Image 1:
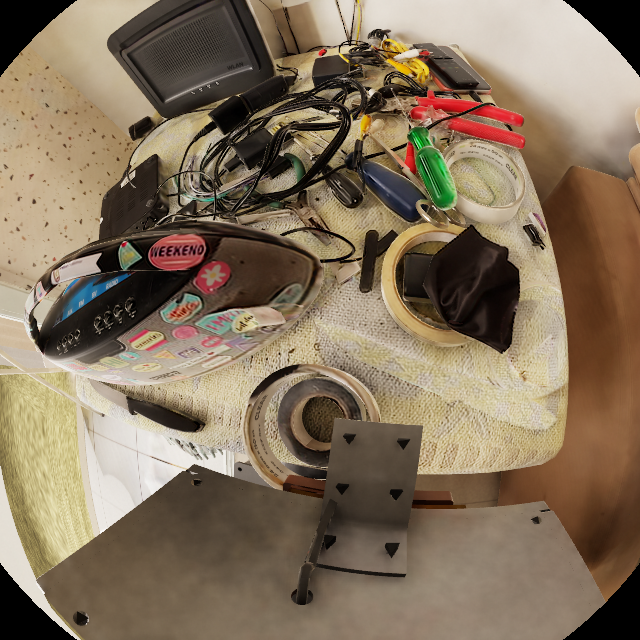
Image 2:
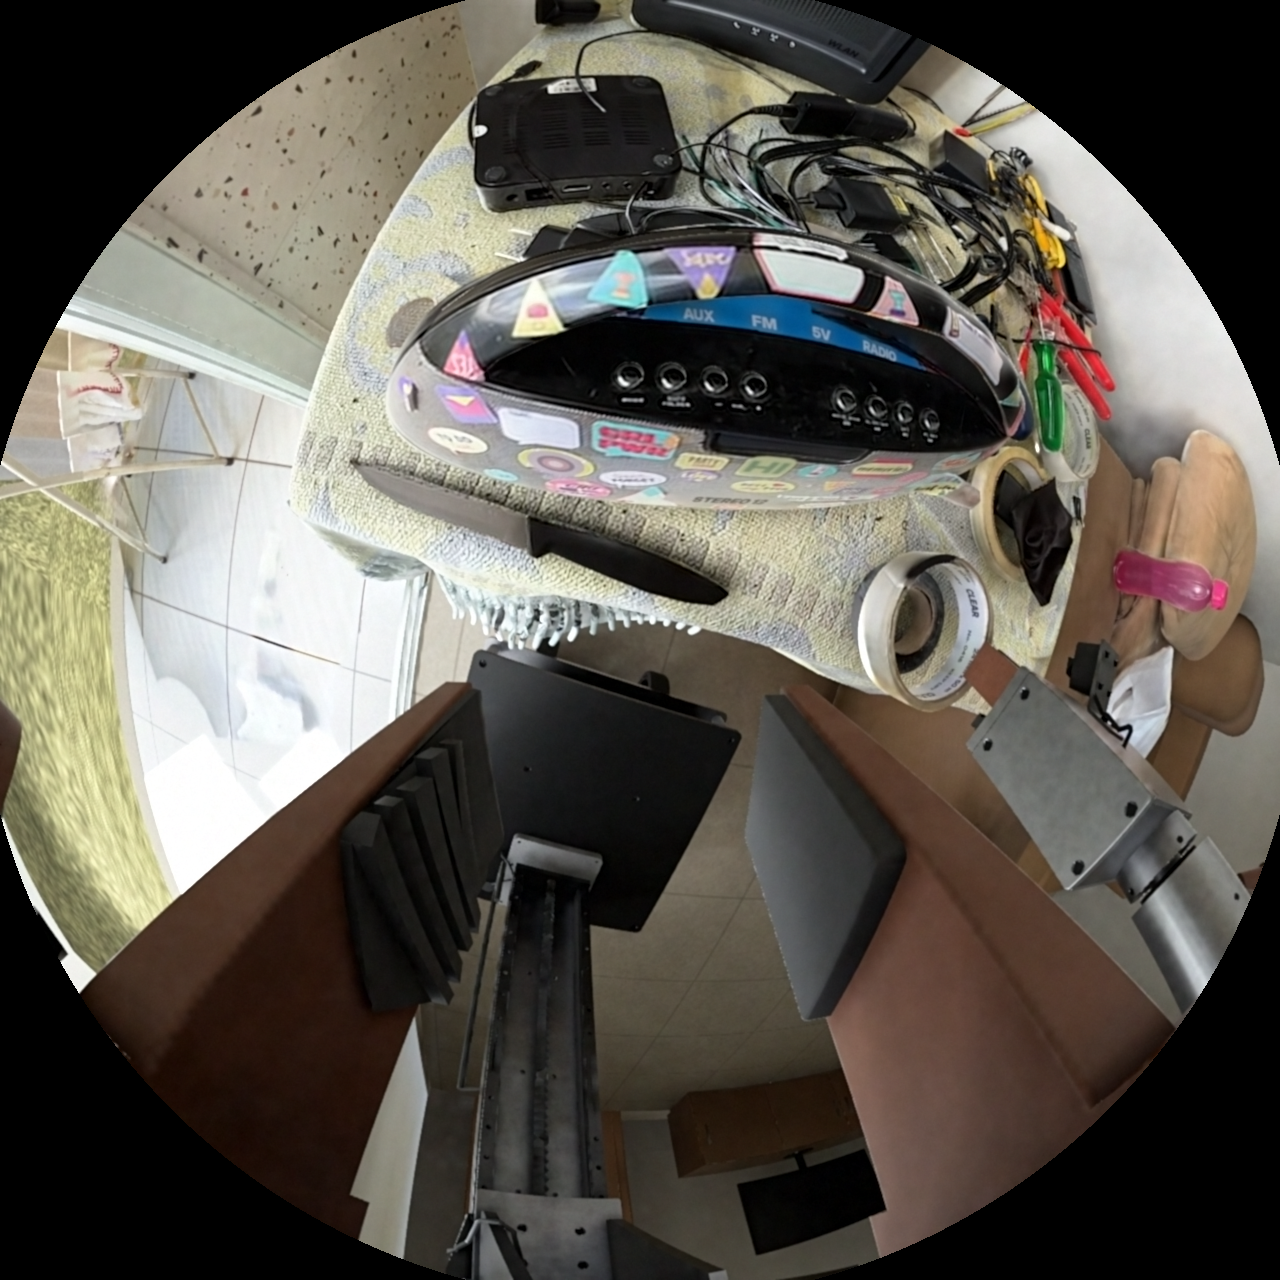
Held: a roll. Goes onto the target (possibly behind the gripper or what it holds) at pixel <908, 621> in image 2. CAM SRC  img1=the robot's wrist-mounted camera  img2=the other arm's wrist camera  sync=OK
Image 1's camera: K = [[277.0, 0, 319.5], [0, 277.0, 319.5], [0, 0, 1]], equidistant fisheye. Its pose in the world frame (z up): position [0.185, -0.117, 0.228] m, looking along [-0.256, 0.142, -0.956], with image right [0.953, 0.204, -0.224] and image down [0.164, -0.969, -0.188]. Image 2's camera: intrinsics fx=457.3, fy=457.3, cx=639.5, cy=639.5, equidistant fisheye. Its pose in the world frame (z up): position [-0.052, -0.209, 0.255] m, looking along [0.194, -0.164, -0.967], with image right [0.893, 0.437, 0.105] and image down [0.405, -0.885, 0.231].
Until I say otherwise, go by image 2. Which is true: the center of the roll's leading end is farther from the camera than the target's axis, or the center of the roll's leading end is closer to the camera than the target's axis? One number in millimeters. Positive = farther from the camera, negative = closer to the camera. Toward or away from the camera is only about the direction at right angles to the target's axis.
1
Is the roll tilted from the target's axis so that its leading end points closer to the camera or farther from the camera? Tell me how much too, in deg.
Closer, 1°
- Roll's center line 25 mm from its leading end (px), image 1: [308, 431]
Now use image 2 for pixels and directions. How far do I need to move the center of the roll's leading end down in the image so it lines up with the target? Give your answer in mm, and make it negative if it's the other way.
-1
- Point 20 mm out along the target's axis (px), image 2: [928, 627]
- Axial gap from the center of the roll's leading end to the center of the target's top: 8 mm
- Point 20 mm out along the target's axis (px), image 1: [311, 428]
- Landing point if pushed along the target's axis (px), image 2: [908, 622]
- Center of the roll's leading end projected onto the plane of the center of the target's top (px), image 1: [319, 424]
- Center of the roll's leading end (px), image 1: [316, 426]
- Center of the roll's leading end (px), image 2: [916, 625]
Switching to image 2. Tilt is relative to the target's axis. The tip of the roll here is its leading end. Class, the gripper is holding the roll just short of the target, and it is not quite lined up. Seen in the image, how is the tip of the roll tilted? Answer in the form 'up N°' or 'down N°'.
down 3°
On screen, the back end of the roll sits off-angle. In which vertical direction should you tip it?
Down
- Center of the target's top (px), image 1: [318, 423]
